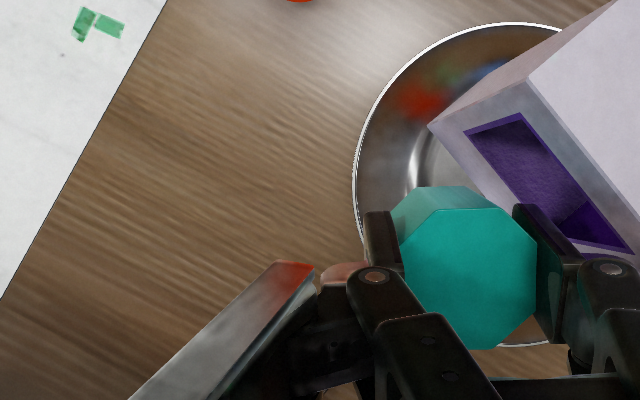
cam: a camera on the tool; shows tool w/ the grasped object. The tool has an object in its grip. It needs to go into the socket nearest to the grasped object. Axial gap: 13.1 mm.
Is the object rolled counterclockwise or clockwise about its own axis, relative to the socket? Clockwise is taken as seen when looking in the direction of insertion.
clockwise
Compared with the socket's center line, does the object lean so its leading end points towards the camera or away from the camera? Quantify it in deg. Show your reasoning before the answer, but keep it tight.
If it were straight, the object would be seen about 77° from end-on
It's seen about 87° from end-on
Its back end leans 87 - 77 = 10° away from the camera, so its leading end points towards the camera
=> towards, 10°
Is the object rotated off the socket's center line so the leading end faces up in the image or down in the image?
up
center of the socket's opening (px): [537, 184]
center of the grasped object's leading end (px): [500, 213]
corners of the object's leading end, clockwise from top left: [462, 182], [497, 203], [547, 252], [502, 221]
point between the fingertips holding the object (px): [449, 236]
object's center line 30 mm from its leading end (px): [424, 286]
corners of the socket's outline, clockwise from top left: [467, 135], [521, 119], [626, 248], [548, 234]
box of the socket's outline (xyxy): [467, 119, 626, 248]
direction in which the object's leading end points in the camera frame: [0.69, -0.71, -0.13]
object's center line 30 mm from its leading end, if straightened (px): [418, 281]
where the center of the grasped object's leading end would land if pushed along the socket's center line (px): [535, 183]
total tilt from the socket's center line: 10°
